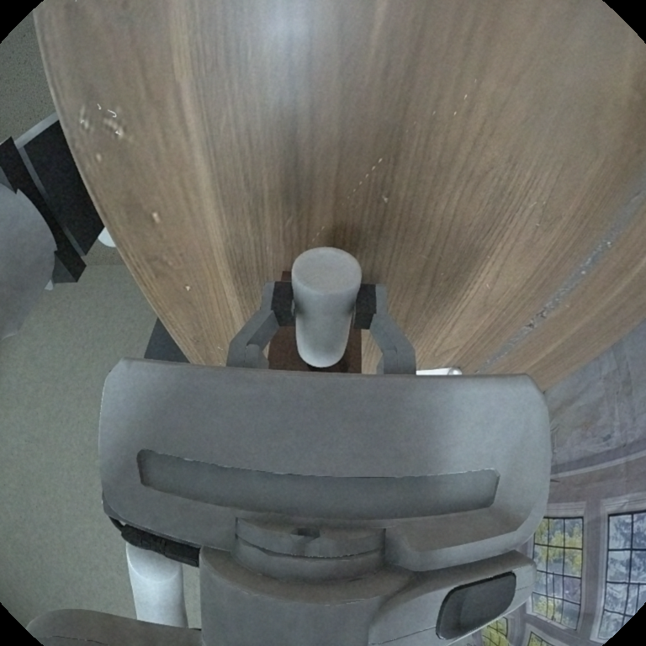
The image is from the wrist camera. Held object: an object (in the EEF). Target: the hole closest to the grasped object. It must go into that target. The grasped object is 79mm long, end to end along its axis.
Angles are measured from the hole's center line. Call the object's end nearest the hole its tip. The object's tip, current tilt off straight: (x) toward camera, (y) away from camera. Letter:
y

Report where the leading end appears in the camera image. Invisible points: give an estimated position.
(321, 347)

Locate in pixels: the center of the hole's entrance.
(328, 359)

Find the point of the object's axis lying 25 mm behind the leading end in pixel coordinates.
(322, 329)

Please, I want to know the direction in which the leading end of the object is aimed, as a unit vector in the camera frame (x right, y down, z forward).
[-0.04, 0.52, 0.86]

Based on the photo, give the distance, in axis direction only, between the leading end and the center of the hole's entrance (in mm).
16.6

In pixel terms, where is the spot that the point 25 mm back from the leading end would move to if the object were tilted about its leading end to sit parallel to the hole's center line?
(322, 328)

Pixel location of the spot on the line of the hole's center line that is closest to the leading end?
(330, 348)

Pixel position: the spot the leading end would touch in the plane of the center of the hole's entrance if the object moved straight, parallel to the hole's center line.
(320, 358)
